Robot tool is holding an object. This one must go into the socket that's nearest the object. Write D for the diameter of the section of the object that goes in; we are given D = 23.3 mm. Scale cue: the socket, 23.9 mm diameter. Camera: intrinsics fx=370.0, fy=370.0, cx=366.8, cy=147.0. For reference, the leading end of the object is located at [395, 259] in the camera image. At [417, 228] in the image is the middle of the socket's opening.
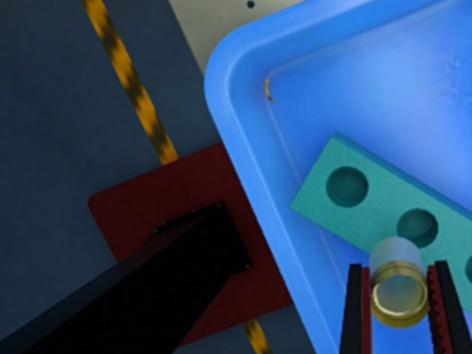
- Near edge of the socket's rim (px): [412, 209]
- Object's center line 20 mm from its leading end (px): [398, 286]
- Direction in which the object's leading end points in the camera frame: [0.01, -0.24, 0.97]
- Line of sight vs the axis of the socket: 21 degrees
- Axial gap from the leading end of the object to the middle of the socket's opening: 42.7 mm
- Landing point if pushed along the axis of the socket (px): [389, 226]
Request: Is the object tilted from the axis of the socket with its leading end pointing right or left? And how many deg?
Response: Right, 2 degrees
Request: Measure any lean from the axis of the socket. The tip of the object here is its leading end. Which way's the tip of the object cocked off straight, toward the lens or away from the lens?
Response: Toward
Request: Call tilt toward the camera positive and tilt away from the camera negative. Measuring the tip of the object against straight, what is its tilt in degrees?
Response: +6°
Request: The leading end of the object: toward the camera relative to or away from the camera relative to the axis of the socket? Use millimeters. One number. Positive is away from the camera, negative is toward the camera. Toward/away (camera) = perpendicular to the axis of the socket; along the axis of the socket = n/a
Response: -5.3
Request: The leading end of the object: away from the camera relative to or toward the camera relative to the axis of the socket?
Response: Toward
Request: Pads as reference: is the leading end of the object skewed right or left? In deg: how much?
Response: 0 degrees
